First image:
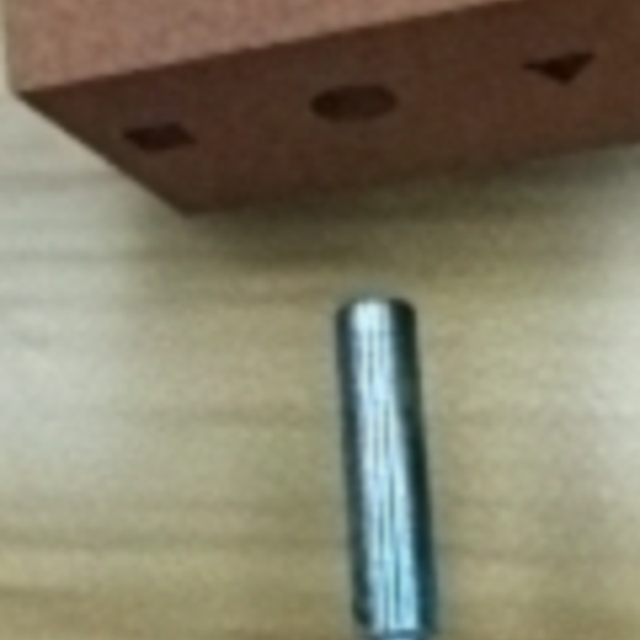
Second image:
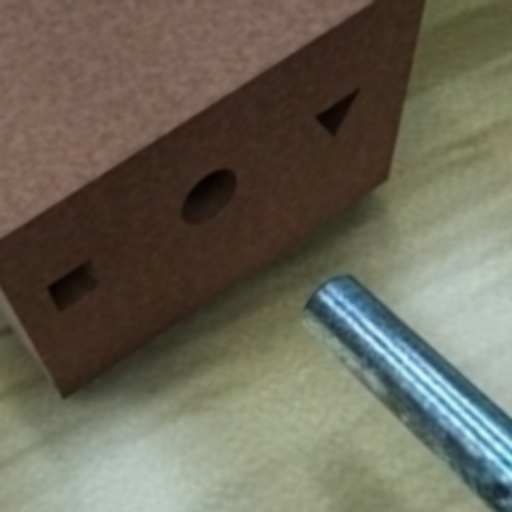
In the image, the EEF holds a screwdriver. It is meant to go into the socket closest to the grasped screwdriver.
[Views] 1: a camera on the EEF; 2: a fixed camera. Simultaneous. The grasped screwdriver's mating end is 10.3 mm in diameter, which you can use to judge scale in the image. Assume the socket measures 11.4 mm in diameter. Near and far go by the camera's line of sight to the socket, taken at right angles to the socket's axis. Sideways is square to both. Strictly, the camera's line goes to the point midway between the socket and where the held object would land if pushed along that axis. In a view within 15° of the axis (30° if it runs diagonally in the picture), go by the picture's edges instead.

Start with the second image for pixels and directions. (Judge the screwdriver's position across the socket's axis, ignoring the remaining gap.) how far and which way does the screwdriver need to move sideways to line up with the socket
2.2 mm left
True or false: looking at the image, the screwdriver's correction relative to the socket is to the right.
False
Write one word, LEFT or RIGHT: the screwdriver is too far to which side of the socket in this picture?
RIGHT
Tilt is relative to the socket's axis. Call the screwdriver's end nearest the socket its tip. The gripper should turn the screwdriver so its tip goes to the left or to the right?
So the tip goes to the right.
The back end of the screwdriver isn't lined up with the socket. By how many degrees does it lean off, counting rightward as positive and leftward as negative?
+3°
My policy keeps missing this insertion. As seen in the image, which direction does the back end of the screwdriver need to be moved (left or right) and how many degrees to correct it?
Left, 3 degrees
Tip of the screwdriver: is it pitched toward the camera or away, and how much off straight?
Away, 4°
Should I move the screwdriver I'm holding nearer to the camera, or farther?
I should move it farther.
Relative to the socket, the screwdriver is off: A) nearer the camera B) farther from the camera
A
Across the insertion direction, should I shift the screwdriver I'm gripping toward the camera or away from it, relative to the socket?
I should shift it away from the camera.
